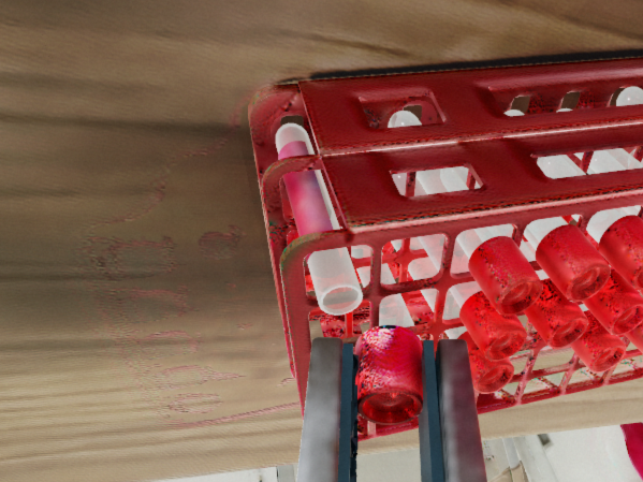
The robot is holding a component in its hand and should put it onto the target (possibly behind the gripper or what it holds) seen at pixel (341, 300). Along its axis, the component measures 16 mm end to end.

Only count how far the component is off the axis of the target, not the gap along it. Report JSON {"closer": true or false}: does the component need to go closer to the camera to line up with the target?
{"closer": false}
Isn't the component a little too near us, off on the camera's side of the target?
Yes
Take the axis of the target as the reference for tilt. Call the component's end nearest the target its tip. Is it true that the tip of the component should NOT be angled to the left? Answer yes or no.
no
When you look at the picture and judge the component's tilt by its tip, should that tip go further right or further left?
The tip should go further left.
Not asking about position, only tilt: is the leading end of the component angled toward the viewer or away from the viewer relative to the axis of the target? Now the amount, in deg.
away, 4 degrees
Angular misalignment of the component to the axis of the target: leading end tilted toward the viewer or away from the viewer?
away
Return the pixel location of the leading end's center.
[388, 346]
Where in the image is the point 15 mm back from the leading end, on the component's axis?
[390, 402]
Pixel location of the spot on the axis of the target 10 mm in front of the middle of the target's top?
[350, 330]
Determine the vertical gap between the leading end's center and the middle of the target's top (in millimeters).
24 mm
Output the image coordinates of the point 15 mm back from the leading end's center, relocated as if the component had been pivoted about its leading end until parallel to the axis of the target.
[408, 401]
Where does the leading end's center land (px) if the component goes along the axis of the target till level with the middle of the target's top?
[362, 268]
